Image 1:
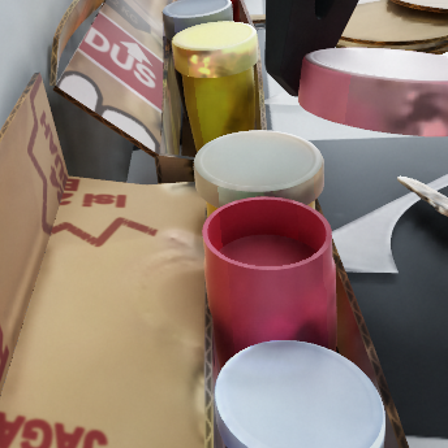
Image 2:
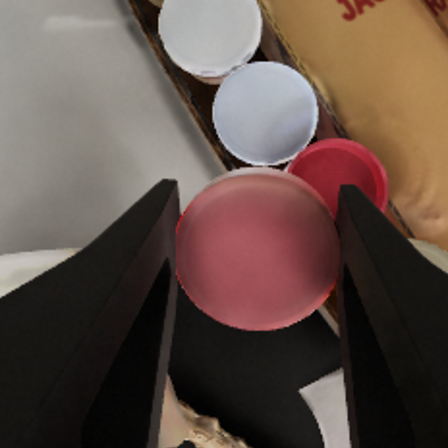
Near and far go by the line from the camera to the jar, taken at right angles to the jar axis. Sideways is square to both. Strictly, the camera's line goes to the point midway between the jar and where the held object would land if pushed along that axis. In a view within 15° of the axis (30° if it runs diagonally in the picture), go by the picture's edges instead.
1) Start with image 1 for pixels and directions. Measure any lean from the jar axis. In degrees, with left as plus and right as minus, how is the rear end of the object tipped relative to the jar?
-8.1°
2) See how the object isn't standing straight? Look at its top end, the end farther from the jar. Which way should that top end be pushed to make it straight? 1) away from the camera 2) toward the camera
2
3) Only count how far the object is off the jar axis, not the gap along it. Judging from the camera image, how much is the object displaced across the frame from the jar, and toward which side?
22.2 mm toward the right
